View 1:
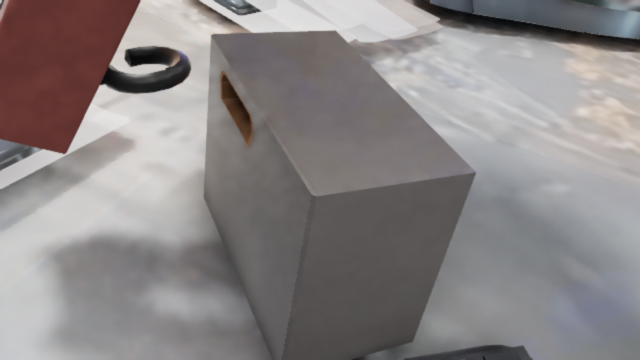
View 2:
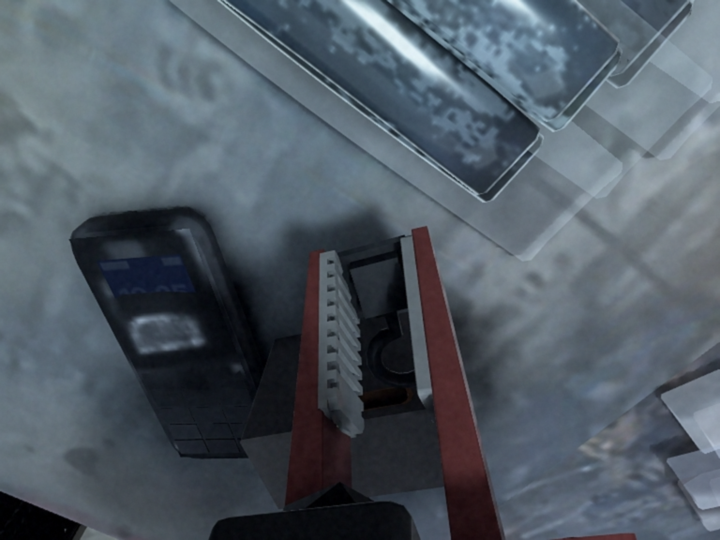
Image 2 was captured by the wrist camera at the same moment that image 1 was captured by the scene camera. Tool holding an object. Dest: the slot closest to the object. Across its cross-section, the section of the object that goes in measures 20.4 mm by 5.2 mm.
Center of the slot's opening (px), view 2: [372, 399]
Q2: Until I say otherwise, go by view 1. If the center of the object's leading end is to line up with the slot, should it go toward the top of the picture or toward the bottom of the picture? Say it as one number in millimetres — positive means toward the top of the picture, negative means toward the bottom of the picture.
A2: -10.7
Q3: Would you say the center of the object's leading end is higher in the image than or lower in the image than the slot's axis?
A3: Higher
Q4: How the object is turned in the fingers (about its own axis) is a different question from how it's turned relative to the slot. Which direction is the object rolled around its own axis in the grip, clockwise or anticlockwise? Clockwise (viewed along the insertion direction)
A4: Anticlockwise
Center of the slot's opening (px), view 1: [235, 107]
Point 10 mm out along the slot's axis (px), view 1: [190, 110]
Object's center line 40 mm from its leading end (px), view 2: [374, 259]
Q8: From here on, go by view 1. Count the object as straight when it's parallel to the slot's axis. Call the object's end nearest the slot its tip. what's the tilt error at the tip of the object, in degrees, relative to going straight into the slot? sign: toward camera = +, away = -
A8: +4°
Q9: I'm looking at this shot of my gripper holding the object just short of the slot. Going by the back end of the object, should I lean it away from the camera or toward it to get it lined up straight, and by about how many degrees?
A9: Toward the camera, 4°
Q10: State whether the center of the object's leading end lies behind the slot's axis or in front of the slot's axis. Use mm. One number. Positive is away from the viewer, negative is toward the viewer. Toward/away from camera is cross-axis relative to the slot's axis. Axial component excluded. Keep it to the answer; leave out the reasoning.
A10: 9.5
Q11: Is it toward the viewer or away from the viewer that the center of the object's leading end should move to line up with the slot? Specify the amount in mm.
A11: Toward, 9.5 mm
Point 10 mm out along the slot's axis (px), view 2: [363, 375]
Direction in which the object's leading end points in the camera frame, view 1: [0.92, -0.21, 0.33]
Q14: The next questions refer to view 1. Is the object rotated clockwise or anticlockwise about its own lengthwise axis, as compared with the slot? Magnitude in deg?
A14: Anticlockwise, 5°
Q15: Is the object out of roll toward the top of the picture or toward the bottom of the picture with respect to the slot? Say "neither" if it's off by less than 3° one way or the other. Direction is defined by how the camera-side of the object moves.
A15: Up
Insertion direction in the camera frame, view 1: [0.91, -0.13, 0.40]
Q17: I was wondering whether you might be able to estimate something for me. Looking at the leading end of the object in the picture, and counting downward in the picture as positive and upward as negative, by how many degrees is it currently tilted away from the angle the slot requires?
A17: -6°
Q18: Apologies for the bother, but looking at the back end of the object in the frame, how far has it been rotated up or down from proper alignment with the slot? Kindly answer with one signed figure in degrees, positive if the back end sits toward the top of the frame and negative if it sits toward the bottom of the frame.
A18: -6°
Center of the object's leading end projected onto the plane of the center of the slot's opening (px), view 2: [417, 403]
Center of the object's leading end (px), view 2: [411, 386]
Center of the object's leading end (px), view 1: [190, 62]
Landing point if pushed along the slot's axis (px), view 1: [219, 60]
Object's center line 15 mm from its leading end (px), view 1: [123, 72]
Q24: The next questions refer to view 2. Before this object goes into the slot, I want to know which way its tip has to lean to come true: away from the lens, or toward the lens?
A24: Away from the lens
